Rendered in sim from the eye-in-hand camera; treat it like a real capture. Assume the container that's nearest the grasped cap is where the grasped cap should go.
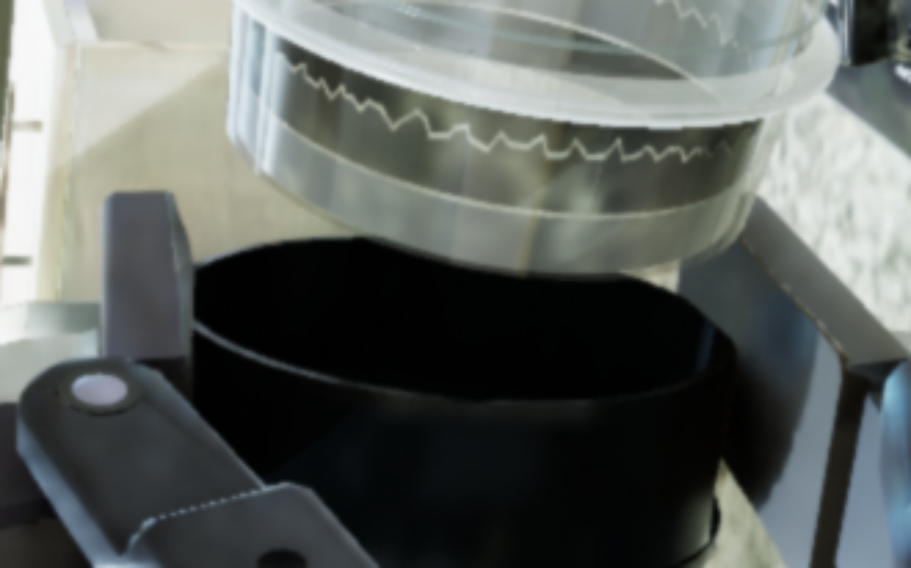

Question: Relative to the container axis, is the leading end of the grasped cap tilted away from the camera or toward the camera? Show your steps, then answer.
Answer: Leading end at [445, 306]
10 mm back along its center line: [437, 404]
If it were straight, that would be at [428, 393]
The difference has a component of 11.6 px toward the camera
At about 5.41 px/mm, that's 11.6 / 5.41 = 2.1 mm
Its rear end leans asin(2.1 / 10) = 12° that way, so its leading end points away from the camera
=> Away

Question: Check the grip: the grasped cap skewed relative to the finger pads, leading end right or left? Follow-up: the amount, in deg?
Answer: 2° right

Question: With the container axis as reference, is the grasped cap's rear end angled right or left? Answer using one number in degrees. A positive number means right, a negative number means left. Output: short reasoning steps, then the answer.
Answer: Leading end at [445, 306]
10 mm back along its center line: [437, 404]
If it were straight, that would be at [428, 393]
The difference has a component of 10.6 px right
At about 10.26 px/mm, that's 10.6 / 10.26 = 1.0 mm
Its rear end leans asin(1.0 / 10) = 6° that way, so its leading end points left
=> 6
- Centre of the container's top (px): [481, 151]
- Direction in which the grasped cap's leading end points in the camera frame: [0.05, -0.99, -0.16]
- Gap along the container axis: 16.7 mm
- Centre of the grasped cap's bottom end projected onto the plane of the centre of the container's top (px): [474, 152]
